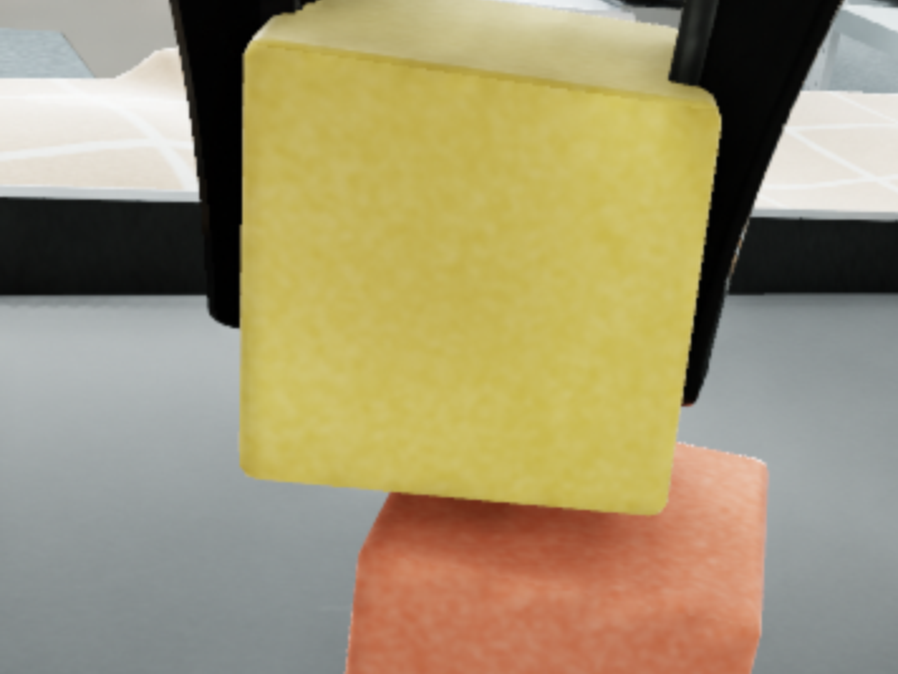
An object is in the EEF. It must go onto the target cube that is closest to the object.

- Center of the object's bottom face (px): (466, 423)
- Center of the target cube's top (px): (586, 495)
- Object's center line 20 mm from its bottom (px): (483, 206)
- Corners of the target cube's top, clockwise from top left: (437, 388), (771, 454), (762, 622), (355, 546)
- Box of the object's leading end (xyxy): [235, 337, 666, 523]
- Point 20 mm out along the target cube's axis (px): (620, 293)
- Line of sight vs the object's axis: 67.4°
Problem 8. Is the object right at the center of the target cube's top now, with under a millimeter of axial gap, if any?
No
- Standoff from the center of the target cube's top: 5 mm
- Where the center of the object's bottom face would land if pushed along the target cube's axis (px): (459, 472)
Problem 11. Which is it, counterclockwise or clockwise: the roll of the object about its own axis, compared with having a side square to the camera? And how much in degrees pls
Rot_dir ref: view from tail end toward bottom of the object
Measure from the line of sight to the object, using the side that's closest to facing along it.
0.8° clockwise
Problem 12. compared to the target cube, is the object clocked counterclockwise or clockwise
counterclockwise
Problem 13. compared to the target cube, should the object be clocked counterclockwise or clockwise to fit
clockwise
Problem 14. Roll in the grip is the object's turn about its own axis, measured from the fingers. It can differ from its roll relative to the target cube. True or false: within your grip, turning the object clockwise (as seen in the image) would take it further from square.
False
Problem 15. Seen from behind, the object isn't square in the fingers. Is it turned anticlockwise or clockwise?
anticlockwise
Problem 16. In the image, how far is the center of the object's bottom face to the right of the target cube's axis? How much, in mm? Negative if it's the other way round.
-12
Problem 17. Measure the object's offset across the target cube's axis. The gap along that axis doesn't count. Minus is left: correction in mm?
12 mm
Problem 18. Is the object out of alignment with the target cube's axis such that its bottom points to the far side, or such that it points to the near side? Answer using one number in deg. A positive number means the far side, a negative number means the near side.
-2.1
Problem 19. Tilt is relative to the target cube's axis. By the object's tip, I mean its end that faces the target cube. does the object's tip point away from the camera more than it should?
no
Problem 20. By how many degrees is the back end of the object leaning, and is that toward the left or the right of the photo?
2.5°, toward the left.
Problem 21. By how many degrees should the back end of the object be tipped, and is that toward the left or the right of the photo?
2.5°, toward the right.
